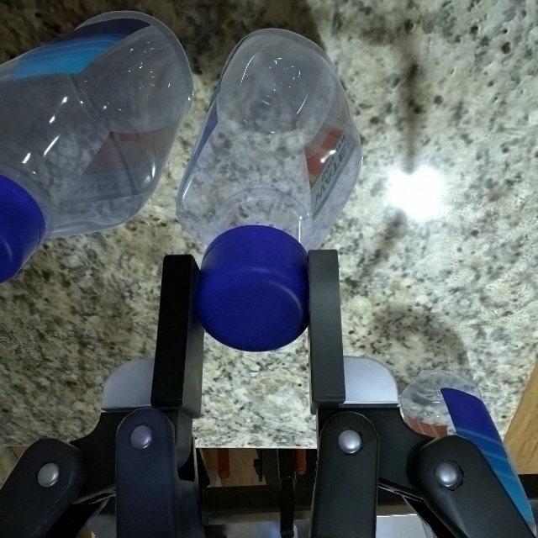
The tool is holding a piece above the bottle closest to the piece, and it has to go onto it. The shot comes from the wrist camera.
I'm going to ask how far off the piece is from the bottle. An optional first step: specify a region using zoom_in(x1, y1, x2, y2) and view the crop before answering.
zoom_in(170, 180, 370, 380)
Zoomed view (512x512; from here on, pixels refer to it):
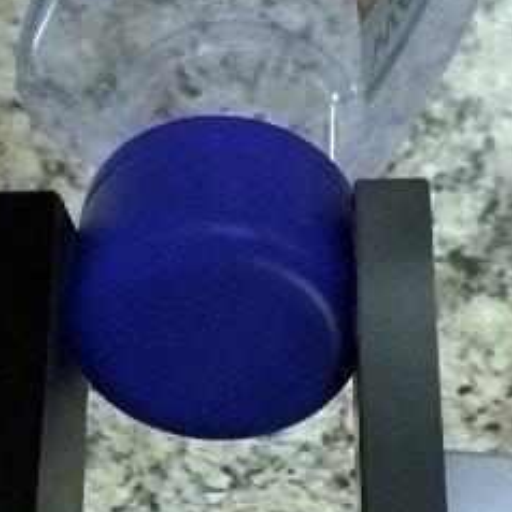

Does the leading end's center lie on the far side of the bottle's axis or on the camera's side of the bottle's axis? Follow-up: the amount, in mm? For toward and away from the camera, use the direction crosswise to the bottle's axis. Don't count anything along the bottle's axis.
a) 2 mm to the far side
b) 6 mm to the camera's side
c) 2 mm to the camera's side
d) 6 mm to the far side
c

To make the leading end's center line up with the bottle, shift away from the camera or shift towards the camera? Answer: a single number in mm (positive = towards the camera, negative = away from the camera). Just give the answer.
-2

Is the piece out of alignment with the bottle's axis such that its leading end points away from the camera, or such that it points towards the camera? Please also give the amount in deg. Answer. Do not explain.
towards, 1°

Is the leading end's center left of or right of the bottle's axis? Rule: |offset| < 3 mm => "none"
none

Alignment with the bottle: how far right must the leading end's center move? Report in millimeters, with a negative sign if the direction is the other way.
+1
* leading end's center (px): (222, 232)
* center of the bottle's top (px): (230, 206)
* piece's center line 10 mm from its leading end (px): (217, 293)
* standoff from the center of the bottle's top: 8 mm
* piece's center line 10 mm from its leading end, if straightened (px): (216, 292)
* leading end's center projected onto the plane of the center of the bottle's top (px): (226, 190)
